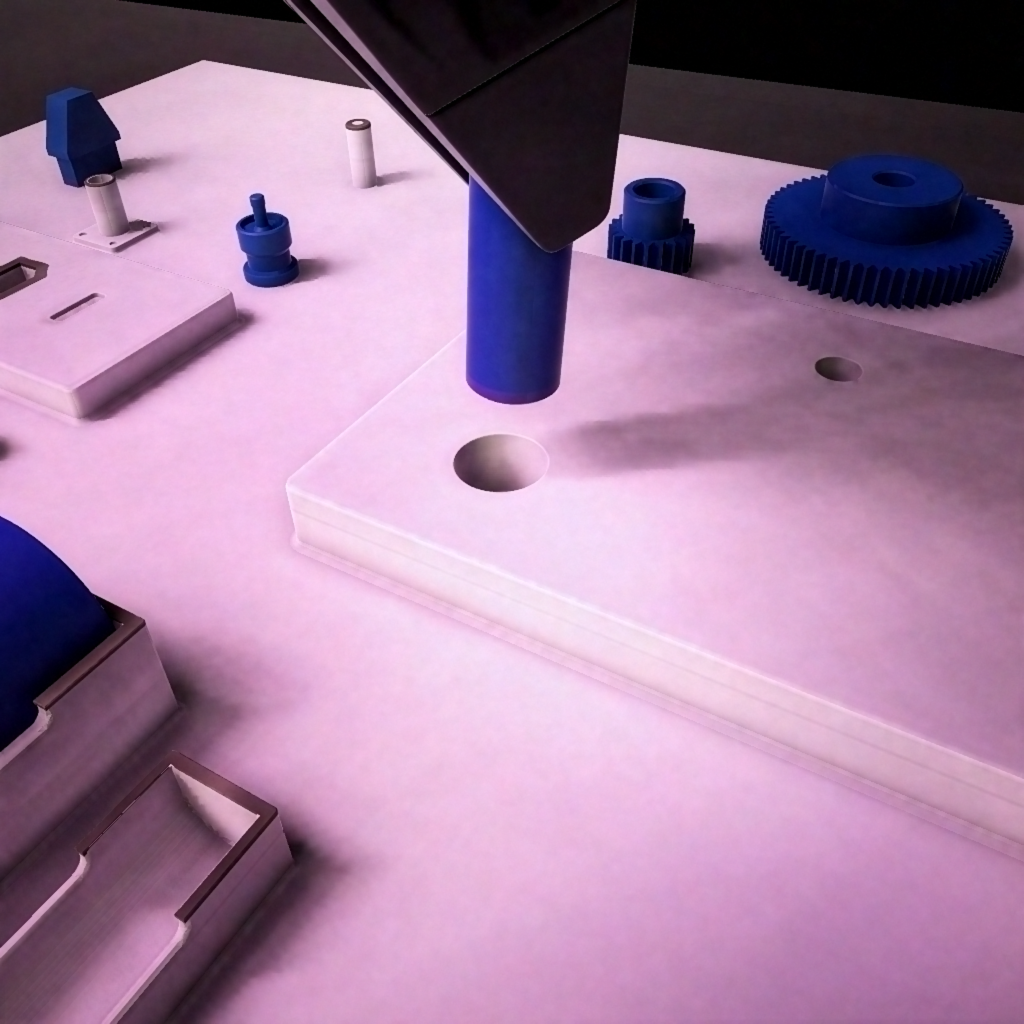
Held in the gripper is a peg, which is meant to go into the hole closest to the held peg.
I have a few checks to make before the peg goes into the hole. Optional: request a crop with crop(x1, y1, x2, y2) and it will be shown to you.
crop(300, 150, 750, 600)
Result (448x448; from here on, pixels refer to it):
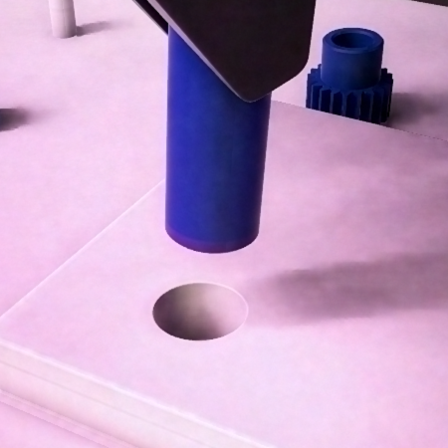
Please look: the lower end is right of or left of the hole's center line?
Right
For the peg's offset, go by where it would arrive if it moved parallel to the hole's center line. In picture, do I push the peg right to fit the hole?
No
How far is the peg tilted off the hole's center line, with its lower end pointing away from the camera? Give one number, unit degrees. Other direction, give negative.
-0.8
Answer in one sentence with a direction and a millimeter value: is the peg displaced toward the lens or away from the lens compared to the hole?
It is displaced 1.4 mm away from the lens.
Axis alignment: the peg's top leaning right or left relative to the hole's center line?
Right
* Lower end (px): [211, 229]
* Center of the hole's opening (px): [200, 309]
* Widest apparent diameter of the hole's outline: 93 px
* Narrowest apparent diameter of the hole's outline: 57 px
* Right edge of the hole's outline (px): [247, 308]
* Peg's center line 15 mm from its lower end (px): [216, 148]
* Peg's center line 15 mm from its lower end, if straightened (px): [209, 149]
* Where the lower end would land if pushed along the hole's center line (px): [213, 304]
